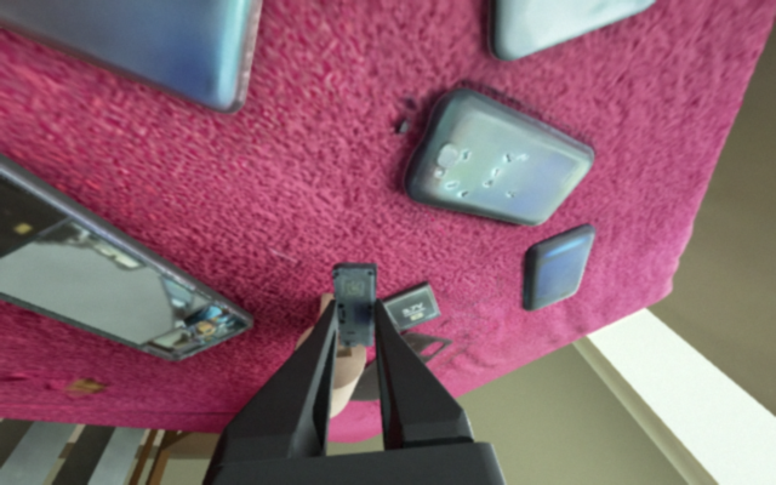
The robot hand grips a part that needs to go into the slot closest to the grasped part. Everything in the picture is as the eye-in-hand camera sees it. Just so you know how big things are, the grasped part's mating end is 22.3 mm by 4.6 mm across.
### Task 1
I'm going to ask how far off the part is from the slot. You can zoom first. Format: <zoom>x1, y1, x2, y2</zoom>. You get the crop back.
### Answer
<zoom>280, 200, 480, 400</zoom>
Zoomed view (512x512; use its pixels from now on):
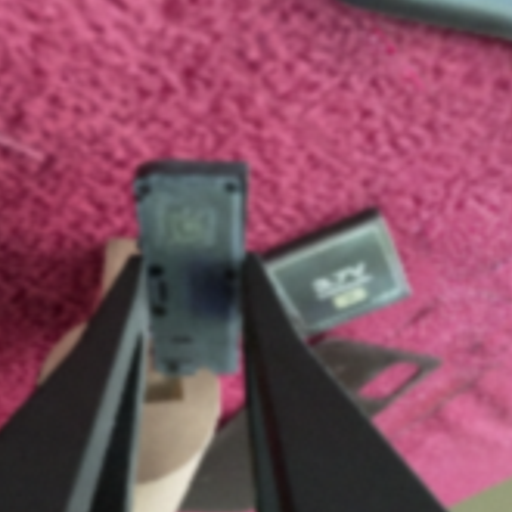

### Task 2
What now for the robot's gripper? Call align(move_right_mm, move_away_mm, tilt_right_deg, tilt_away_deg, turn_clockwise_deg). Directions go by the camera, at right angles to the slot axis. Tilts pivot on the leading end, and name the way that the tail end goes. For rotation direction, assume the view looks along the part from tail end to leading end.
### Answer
align(-13.7, -6.1, 14, 2, -14)

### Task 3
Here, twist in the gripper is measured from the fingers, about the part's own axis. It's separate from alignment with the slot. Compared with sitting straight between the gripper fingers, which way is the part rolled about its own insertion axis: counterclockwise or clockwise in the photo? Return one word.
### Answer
clockwise

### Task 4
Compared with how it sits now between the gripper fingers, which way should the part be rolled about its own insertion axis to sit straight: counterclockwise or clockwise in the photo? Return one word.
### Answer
counterclockwise

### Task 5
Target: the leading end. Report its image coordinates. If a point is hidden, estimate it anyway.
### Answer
(197, 369)

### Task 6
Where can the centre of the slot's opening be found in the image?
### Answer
(131, 389)

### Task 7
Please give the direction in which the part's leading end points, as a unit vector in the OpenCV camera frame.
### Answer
[-0.05, 0.82, 0.58]

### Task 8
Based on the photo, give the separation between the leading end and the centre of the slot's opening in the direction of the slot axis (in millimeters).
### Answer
7.4

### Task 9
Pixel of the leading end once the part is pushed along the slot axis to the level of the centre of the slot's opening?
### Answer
(190, 385)

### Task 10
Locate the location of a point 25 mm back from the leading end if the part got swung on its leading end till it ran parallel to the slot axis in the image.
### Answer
(221, 309)
